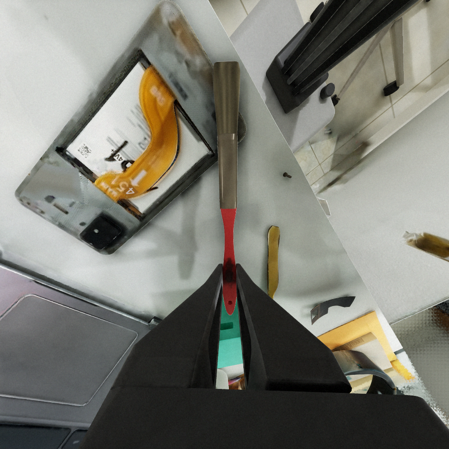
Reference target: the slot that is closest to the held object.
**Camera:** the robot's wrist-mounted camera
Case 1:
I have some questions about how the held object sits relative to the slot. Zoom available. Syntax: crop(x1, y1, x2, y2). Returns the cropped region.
crop(190, 240, 290, 340)
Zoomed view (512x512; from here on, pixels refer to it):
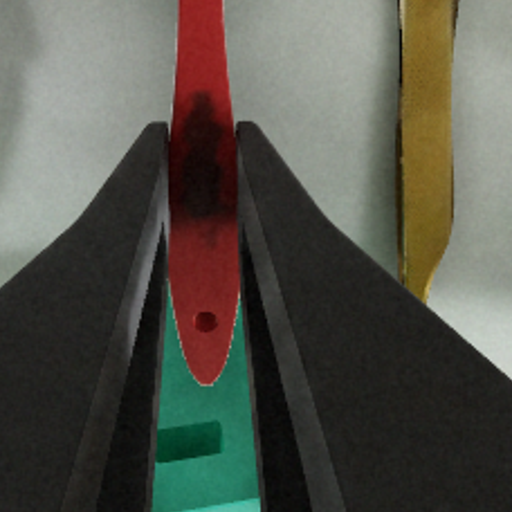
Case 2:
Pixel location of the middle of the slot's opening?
x=188, y=441
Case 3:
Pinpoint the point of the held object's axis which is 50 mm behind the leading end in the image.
x=201, y=128
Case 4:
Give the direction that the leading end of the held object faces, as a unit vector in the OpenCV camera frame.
[0.03, 0.96, 0.28]
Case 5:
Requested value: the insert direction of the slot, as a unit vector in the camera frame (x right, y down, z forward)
[0.03, 0.91, 0.41]
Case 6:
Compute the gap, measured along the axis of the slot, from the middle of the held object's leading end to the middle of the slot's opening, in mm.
16.5 mm
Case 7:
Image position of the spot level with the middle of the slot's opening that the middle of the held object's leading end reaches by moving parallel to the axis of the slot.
x=207, y=431
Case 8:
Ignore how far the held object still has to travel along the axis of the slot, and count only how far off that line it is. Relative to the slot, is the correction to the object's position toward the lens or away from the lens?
Toward the lens
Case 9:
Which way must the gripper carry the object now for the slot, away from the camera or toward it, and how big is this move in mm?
Toward the camera, 1.7 mm.
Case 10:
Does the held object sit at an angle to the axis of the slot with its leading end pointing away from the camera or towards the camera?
towards
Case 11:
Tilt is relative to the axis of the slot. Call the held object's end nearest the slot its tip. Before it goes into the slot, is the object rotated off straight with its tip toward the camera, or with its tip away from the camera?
It's rotated with its tip toward the camera.
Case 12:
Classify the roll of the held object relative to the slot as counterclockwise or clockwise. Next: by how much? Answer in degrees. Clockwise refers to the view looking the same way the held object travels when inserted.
clockwise, 8°
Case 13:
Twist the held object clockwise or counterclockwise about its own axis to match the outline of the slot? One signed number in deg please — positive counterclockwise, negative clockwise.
8
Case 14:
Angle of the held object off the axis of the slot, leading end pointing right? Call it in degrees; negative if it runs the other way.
0
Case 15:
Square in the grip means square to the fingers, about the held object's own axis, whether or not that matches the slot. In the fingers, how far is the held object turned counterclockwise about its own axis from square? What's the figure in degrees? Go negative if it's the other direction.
2
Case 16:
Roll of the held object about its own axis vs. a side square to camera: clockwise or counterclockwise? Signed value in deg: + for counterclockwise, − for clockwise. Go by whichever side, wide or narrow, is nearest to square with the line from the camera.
1
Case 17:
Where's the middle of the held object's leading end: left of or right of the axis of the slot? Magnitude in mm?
right, 3.6 mm
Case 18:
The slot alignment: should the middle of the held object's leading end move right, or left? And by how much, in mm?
left, 3.6 mm
